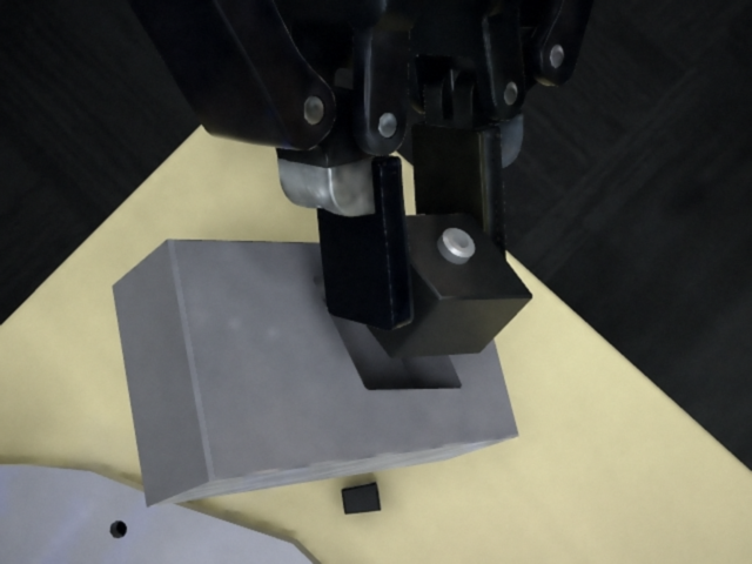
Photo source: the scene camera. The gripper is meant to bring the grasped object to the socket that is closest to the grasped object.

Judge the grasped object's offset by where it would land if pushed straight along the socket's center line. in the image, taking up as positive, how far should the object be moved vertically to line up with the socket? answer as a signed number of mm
-1.8 mm

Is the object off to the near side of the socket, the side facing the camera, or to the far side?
far

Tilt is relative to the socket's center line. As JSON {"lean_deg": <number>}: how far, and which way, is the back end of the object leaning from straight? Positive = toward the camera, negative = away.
{"lean_deg": 1.6}

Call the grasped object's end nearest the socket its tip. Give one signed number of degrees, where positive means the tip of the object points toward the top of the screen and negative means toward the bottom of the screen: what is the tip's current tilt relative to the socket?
-16.0

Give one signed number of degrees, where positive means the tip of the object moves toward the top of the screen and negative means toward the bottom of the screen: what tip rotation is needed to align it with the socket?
16.0

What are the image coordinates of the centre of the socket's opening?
[389, 334]

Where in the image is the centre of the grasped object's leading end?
[406, 317]

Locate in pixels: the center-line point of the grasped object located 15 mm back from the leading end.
[435, 281]

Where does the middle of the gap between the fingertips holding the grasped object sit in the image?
[417, 297]

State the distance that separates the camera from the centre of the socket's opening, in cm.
24.2 cm

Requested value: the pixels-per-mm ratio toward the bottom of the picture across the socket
4.2

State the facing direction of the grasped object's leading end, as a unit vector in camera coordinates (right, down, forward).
[-0.42, 0.56, 0.71]

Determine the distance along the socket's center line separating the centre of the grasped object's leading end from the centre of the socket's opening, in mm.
6.4 mm

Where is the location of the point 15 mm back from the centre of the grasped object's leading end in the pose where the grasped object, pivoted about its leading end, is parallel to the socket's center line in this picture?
[446, 296]

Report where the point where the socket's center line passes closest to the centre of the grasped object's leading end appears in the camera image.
[406, 325]

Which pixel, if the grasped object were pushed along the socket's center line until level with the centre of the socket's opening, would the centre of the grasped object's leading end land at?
[389, 325]
